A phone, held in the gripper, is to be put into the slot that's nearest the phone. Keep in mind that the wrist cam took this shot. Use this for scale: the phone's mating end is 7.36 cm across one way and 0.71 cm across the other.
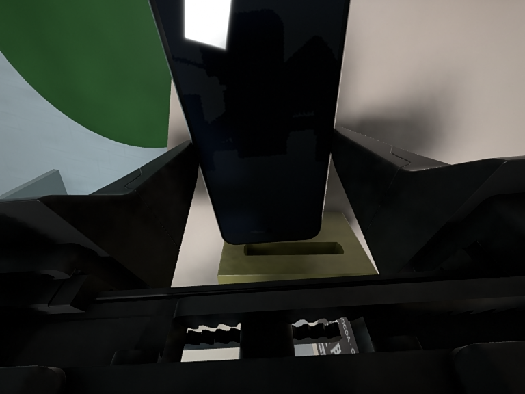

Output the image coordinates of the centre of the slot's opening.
(293, 248)
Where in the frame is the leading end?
(271, 240)
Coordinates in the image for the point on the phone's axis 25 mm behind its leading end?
(269, 216)
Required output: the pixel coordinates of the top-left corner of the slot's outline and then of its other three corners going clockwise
(244, 242), (339, 241), (345, 254), (243, 255)
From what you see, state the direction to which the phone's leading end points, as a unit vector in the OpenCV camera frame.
[0.08, 0.80, 0.59]
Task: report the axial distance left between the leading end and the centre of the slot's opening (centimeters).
1.0
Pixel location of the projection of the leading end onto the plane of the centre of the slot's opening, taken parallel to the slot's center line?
(270, 248)
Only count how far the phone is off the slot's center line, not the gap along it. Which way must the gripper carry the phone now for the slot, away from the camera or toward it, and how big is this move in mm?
Away from the camera, 3 mm.
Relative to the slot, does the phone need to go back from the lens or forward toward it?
Back from the lens, 3 mm.
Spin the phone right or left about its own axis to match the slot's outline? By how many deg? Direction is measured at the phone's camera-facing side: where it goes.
0°
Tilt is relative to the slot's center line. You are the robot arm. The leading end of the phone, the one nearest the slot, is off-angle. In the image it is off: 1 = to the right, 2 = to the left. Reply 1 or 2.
1
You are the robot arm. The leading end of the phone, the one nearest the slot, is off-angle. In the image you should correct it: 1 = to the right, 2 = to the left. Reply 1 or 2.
2
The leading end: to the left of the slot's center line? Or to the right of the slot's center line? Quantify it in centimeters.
1.8 cm left
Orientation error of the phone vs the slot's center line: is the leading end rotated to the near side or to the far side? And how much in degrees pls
3° to the far side
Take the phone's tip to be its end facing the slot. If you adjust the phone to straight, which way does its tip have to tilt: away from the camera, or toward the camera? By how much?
Toward the camera, 3 degrees
